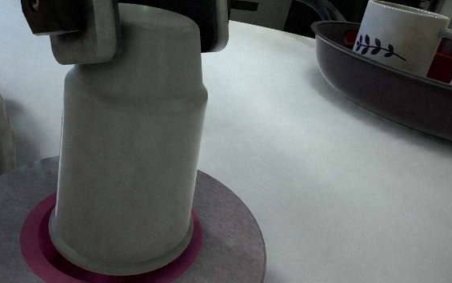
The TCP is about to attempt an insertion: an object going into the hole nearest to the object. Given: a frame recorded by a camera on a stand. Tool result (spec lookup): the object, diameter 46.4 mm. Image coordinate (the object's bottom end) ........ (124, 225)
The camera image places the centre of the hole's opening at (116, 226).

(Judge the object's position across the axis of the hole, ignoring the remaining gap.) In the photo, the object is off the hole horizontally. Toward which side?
The right side
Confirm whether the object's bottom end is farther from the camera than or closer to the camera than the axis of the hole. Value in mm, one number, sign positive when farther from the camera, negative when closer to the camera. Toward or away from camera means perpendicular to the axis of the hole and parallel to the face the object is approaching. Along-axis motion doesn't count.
-2.6
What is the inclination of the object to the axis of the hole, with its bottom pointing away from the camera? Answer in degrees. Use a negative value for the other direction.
0
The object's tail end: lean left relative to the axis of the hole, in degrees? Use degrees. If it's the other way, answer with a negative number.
-1
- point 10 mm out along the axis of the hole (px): (119, 203)
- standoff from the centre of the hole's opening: 3.0 mm
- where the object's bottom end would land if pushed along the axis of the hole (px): (123, 232)
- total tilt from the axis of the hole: 1°
